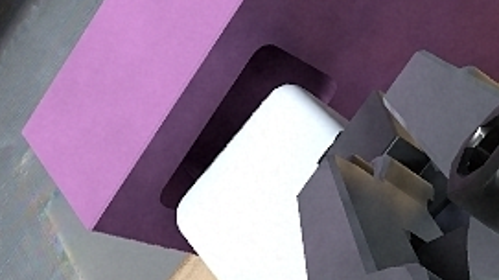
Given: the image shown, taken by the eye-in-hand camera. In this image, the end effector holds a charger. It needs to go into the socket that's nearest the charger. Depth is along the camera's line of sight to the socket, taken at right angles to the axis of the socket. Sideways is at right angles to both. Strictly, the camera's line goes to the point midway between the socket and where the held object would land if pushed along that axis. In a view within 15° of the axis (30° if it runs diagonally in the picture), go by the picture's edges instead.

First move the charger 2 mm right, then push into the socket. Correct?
Not yet. Tilt the charger's back end 4° toward the camera, pivoting on its leading end. Roll it 6° counterclockwise, as seen from its back end. Then make that move, and push it straight in.
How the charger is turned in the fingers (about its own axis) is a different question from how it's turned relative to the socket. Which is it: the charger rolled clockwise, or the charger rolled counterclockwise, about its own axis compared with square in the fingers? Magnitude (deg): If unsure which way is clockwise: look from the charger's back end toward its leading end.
7° clockwise
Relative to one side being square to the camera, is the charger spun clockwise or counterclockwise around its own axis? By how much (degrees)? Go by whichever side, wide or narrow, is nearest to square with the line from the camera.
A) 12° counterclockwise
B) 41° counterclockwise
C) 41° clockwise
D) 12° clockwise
A
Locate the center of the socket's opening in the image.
(251, 140)
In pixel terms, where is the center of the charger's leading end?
(254, 159)
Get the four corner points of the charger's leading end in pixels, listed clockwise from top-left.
(276, 77), (332, 116), (234, 232), (168, 206)
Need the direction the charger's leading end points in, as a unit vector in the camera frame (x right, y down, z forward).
[-0.58, -0.56, 0.60]
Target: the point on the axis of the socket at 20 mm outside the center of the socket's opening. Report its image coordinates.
(308, 197)
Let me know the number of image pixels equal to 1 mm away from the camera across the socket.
3.4
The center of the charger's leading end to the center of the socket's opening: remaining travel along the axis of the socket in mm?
4 mm
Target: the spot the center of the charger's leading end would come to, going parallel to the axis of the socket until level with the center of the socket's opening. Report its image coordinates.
(244, 150)
